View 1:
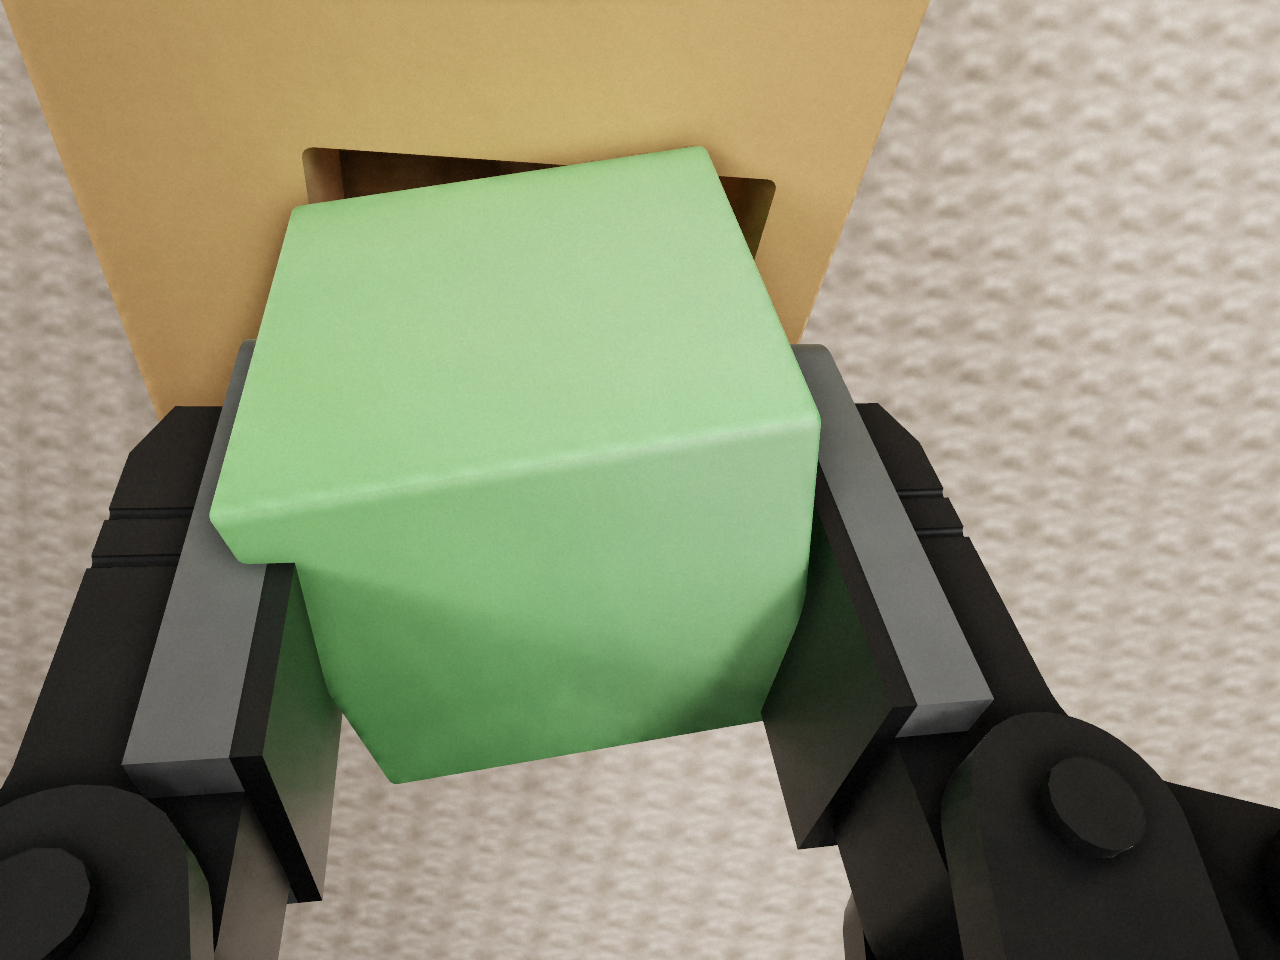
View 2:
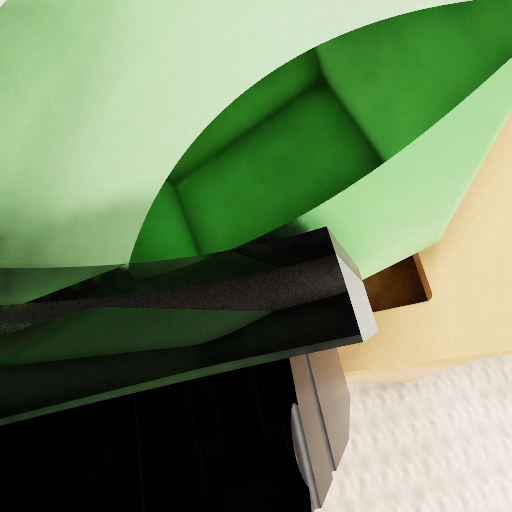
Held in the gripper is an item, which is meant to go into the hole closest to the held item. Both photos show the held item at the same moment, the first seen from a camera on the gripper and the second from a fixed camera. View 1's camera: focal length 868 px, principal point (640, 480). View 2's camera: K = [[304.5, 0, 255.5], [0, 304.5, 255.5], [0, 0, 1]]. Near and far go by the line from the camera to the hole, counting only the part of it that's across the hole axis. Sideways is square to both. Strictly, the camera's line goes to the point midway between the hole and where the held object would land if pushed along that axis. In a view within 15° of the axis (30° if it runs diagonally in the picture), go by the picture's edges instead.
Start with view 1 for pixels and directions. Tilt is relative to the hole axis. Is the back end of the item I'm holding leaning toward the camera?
Yes.

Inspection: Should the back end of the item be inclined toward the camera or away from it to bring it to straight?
The back end should be inclined 4° away from the camera.

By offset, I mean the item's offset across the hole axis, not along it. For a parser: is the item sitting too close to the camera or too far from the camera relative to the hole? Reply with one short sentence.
It is too close to the camera.

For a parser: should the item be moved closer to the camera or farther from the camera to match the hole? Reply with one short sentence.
It should be moved farther from the camera.

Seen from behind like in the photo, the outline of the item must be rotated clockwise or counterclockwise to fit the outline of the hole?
clockwise

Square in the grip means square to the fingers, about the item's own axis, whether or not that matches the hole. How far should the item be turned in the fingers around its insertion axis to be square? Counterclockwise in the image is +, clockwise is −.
-12°

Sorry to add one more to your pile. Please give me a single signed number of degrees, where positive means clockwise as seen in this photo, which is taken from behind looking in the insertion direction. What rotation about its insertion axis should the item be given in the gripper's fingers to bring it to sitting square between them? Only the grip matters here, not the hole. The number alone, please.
12
